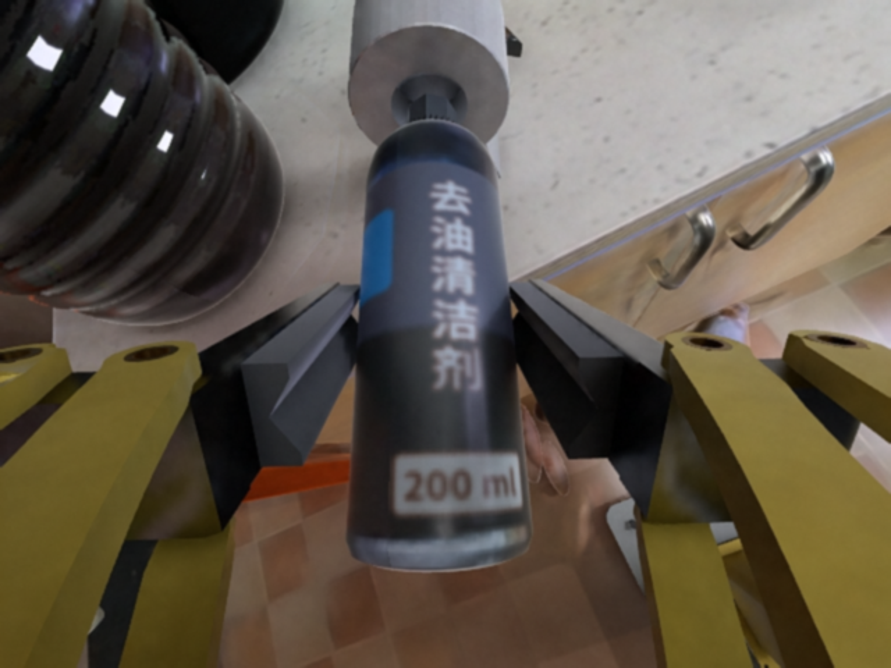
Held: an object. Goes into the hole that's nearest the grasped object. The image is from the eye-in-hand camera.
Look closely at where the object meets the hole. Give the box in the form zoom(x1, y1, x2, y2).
zoom(250, 10, 620, 380)
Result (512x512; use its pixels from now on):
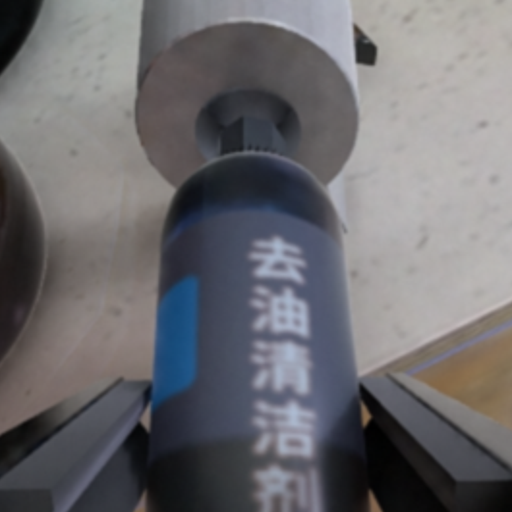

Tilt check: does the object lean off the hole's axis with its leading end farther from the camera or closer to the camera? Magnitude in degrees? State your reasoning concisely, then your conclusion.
Leading end at (251, 148)
50 mm back along its center line: (253, 287)
If it were straight, that would be at (252, 295)
The difference has a component of 7.7 px closer to the camera
At about 2.11 px/mm, that's 7.7 / 2.11 = 3.6 mm
Its rear end leans asin(3.6 / 50) = 4° that way, so its leading end points farther from the camera
Answer: 4 degrees farther

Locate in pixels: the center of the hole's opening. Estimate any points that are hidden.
(248, 136)

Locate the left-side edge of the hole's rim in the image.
(194, 135)

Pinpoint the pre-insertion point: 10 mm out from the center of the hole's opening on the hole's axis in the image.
(248, 162)

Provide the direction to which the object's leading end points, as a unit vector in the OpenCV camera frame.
[-0.03, -0.94, 0.35]

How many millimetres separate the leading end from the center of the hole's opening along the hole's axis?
4.8 mm

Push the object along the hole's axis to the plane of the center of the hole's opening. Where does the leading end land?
(251, 135)
